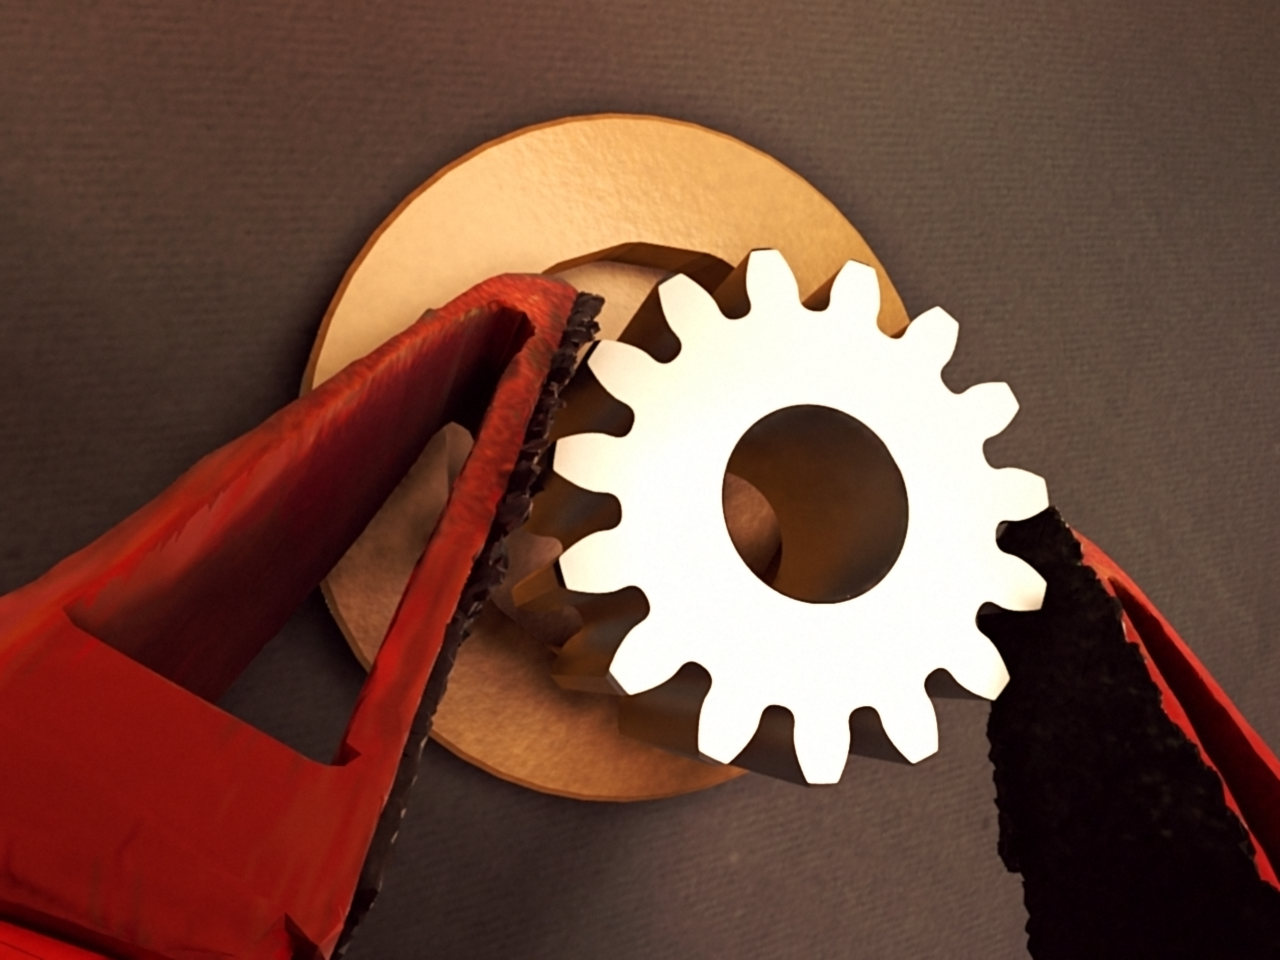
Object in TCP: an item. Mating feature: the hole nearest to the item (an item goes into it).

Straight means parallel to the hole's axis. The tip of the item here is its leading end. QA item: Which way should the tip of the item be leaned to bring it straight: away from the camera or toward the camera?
The tip should be leaned 7.7° toward the camera.
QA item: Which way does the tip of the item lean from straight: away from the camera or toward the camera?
The tip leans 7.7° away from the camera.
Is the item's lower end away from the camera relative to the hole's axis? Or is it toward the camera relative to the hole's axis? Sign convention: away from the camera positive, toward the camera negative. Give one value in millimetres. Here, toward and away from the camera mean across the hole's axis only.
3
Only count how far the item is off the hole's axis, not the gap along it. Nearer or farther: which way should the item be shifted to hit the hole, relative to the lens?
Nearer
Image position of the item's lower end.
(712, 543)
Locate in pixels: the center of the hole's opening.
(661, 459)
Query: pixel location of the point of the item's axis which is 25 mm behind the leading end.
(816, 502)
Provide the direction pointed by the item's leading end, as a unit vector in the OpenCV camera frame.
[-0.25, 0.19, 0.95]
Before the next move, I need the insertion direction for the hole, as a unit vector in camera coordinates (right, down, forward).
[-0.37, -0.01, 0.93]
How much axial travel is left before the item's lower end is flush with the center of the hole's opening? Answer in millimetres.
9 mm
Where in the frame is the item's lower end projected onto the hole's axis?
(695, 458)
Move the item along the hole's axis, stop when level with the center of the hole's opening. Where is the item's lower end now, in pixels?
(676, 537)
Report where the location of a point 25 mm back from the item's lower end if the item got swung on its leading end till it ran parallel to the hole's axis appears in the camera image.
(852, 567)
